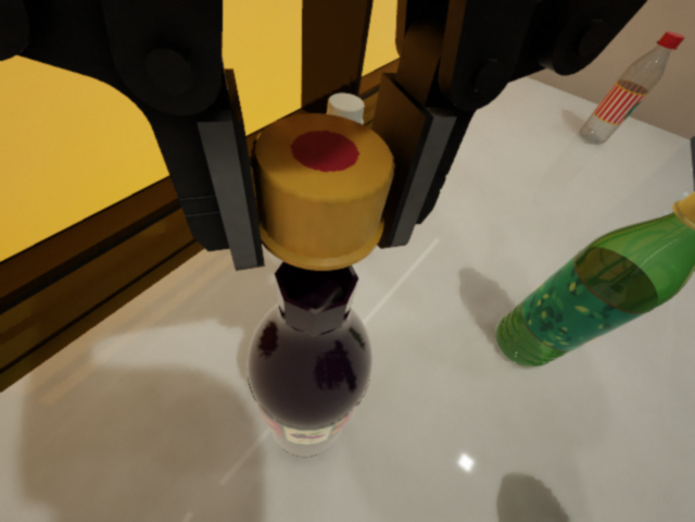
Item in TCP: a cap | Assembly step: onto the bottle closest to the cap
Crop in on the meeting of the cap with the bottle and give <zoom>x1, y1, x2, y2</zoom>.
<zoom>200, 140, 470, 410</zoom>
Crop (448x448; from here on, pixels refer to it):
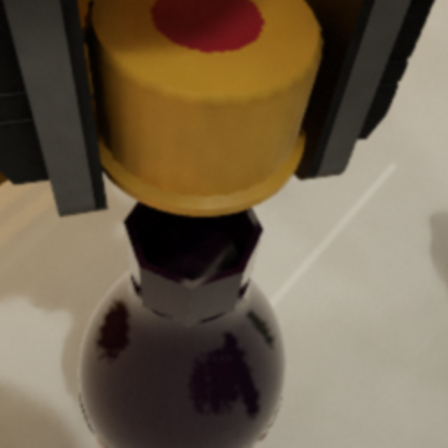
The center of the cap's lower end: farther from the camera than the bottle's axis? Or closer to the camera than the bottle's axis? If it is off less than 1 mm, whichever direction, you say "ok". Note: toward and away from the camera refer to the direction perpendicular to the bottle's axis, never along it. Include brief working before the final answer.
Leading end at (198, 128), bottle at (194, 225)
Gap along the axis ≈ 23.3 mm
Pushed straight on, it lands at (191, 214)
Its miss has a component of 10.6 px farther from the camera
Scale that way ≈ 4.35 px/mm
Offset = 10.6 / 4.35 = 2.4 mm
Final answer: farther
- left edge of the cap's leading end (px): (90, 117)
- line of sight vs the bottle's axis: 34°
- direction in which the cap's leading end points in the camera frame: [-0.13, 0.59, 0.80]
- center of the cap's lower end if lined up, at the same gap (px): (202, 140)
